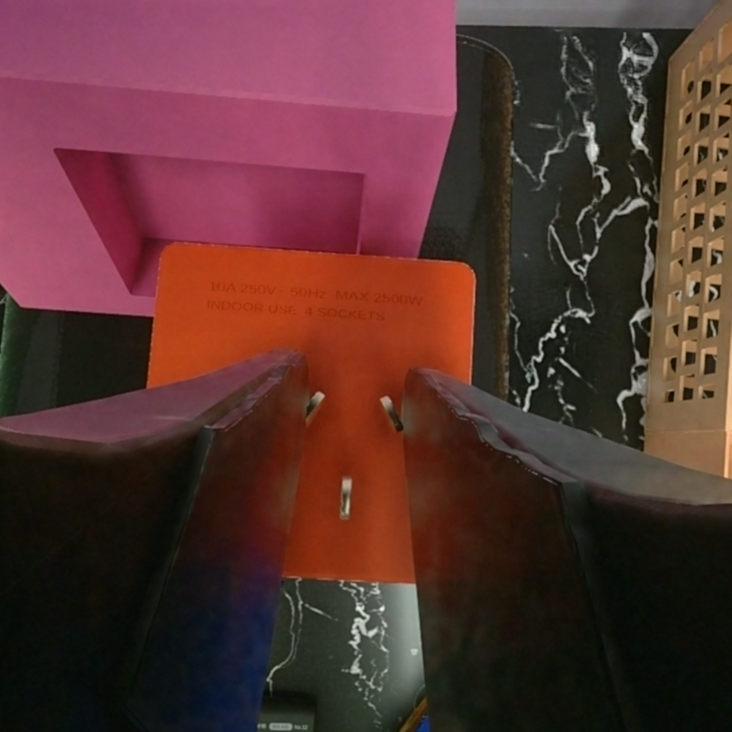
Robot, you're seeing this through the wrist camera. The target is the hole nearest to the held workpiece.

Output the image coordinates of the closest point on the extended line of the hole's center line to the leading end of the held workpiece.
(225, 277)

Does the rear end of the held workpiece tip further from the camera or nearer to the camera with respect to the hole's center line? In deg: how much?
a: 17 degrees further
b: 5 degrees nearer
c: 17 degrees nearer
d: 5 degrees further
a

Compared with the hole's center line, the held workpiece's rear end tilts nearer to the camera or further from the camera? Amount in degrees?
17 degrees further

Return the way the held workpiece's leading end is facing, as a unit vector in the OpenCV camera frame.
[0.06, -0.99, 0.11]

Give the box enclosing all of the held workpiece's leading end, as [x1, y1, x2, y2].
[163, 239, 473, 316]

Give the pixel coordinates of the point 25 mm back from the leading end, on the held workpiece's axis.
(316, 392)

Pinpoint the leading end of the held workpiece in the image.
(324, 285)

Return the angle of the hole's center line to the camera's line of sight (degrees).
58

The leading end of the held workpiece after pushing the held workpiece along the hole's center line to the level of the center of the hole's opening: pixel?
(326, 253)

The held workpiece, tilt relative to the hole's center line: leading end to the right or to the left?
left

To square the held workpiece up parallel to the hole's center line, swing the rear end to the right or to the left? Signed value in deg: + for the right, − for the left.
-2

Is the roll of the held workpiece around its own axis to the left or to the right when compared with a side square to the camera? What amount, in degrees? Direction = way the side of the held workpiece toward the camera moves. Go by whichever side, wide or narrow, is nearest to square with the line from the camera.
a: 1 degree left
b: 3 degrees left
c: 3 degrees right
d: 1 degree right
b

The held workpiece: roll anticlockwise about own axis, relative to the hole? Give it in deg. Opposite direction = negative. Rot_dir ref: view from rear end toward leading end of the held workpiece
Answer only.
1

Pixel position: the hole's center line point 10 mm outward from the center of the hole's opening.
(224, 281)

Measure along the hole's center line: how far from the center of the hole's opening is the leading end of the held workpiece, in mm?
8.8 mm

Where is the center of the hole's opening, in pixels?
(229, 244)
